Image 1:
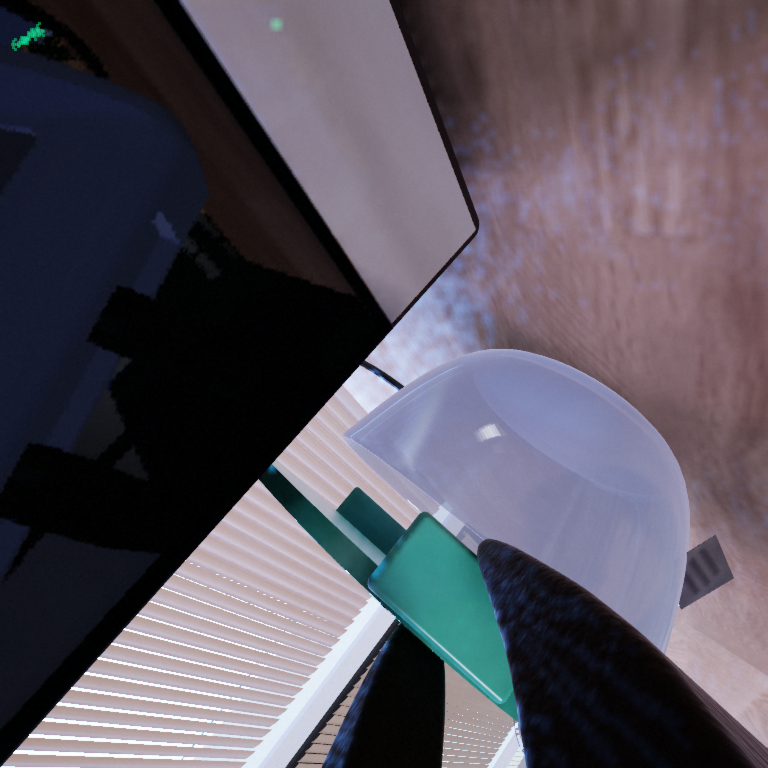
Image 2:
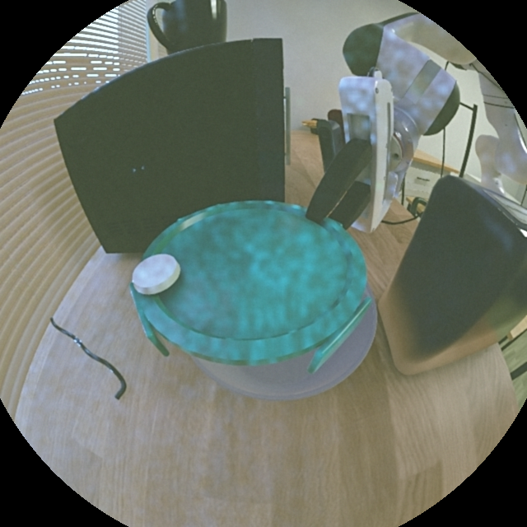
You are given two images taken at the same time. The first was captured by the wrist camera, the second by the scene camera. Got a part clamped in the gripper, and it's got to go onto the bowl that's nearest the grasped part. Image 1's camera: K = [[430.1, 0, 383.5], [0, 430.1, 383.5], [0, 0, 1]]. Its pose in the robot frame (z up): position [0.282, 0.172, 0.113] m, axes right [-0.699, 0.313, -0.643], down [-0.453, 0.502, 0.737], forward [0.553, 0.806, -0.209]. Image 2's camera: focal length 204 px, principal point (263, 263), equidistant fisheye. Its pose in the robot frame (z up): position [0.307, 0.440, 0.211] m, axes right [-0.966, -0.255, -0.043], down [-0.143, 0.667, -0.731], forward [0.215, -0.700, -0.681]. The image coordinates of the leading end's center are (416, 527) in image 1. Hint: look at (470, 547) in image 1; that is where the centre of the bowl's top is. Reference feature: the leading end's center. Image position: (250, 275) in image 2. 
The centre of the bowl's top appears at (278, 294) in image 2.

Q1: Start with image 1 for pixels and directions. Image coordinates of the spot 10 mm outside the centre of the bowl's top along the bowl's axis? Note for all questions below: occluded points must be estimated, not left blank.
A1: (455, 568)
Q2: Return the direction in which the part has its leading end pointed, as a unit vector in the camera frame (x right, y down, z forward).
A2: [0.65, -0.72, 0.26]
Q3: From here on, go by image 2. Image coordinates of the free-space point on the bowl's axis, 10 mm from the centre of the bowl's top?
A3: (278, 284)
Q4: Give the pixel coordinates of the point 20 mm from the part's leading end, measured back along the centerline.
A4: (249, 251)
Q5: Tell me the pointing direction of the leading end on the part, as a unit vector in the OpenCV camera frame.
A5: [0.01, 0.76, 0.65]
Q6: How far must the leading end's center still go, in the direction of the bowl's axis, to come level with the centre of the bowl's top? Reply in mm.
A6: 8.1 mm
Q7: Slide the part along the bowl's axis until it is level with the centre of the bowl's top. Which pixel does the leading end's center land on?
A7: (251, 282)
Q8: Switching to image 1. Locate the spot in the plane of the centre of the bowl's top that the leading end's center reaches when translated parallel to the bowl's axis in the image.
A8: (428, 512)
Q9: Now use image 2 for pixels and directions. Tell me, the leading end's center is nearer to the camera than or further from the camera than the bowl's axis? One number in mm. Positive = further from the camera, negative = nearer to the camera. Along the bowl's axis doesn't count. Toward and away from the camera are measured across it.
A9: 12.1
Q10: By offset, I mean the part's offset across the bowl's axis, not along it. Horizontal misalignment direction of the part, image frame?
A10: left
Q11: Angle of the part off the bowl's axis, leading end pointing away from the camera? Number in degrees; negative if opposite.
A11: -2
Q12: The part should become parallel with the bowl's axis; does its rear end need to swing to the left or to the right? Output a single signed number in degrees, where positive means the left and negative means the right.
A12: 2
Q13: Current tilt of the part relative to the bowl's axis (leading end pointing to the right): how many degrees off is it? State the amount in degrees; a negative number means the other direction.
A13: -2
